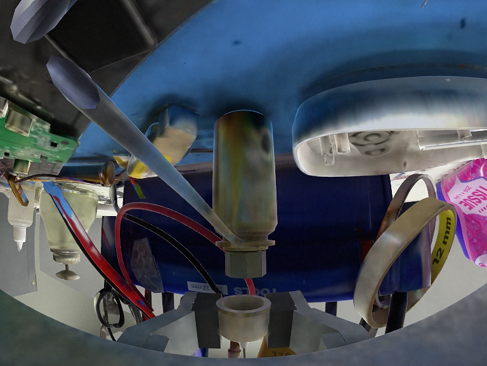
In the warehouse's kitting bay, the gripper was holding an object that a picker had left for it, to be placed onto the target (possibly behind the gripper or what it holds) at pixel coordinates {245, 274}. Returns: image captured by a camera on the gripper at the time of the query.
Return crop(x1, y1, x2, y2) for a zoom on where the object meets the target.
crop(170, 206, 330, 366)
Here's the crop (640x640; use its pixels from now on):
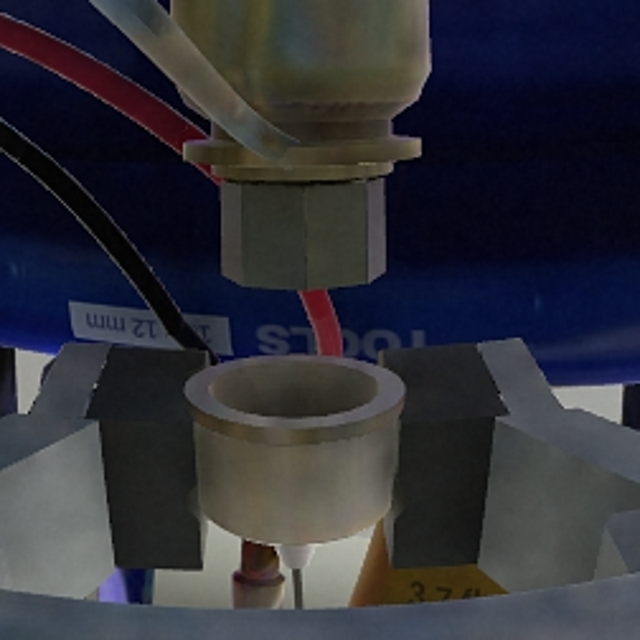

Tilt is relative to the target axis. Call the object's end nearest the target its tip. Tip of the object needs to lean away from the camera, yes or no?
Yes

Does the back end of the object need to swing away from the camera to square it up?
No
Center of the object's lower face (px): x=294, y=387
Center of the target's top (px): x=304, y=274
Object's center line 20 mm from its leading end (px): x=295, y=569
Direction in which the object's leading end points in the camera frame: [0.00, -0.98, 0.19]
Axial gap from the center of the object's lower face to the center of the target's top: 11.3 mm
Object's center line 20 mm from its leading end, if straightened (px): x=298, y=572
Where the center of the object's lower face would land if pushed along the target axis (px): x=292, y=268
